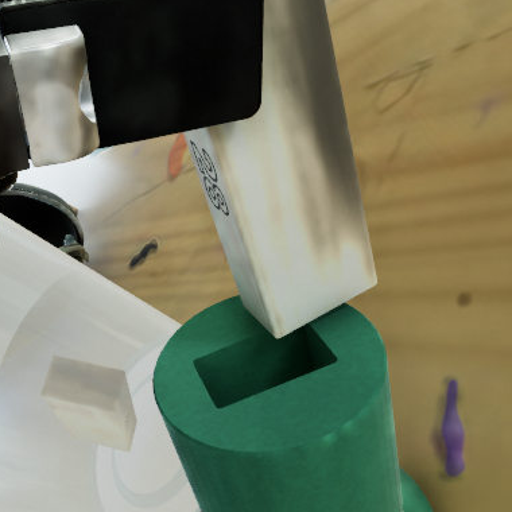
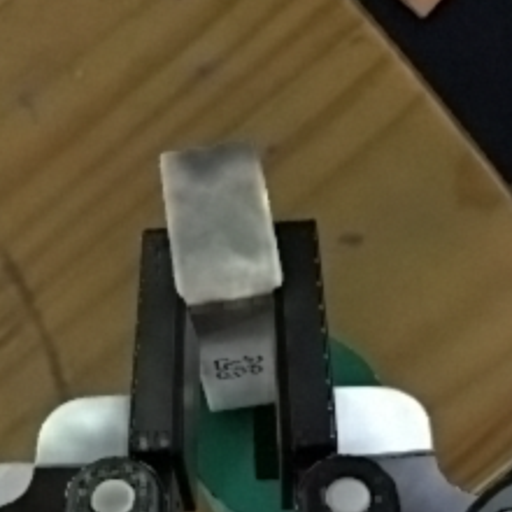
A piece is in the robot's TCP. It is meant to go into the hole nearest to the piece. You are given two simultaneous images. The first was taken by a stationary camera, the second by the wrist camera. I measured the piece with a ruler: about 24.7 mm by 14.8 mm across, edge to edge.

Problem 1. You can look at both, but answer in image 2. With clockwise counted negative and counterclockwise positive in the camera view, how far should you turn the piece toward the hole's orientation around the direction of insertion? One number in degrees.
-7°

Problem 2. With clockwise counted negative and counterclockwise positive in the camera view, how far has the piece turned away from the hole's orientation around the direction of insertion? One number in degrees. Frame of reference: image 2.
+7°

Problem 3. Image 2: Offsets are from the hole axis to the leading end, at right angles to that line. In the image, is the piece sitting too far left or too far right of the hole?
Left

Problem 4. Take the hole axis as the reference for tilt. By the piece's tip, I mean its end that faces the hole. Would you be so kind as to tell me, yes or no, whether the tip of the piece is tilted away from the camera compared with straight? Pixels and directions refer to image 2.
Yes

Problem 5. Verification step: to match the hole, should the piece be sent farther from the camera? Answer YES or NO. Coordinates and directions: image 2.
NO

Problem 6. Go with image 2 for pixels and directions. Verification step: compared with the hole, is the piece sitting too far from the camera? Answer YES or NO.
YES

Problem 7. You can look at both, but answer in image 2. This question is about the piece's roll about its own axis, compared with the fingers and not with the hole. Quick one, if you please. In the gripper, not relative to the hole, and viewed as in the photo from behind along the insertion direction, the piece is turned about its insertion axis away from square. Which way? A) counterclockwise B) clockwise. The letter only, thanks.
A

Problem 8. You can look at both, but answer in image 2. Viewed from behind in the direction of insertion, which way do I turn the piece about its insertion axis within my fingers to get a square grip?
Clockwise

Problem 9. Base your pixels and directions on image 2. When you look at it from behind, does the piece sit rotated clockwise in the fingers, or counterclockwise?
counterclockwise
